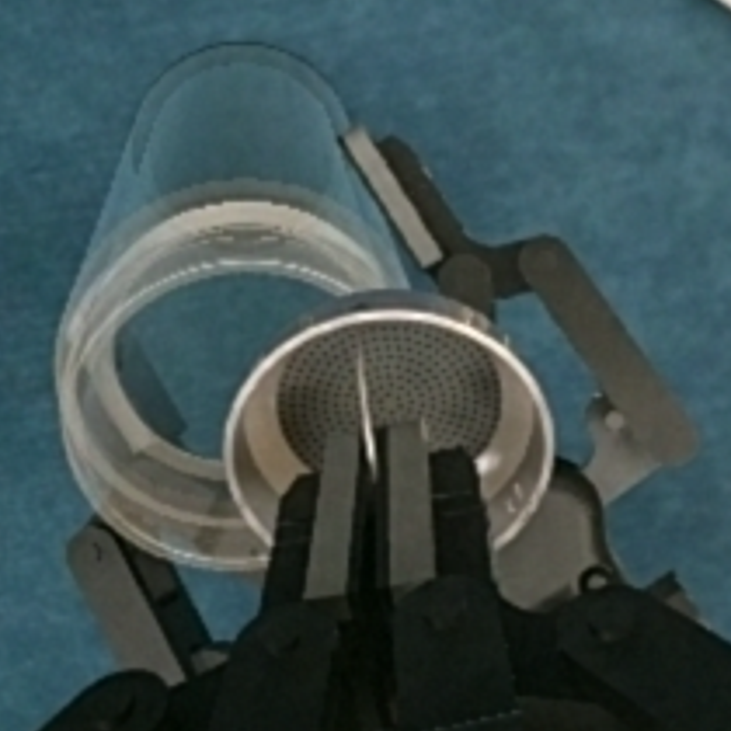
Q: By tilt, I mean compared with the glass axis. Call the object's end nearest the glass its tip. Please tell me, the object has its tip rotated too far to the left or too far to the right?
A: Too far to the right.
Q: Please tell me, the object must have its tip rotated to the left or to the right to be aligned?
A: To the left.
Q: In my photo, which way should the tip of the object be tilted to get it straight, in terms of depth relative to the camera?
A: Away from the camera
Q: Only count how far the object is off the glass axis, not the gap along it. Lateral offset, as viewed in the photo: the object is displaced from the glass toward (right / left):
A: Right
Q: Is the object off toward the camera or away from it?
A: toward
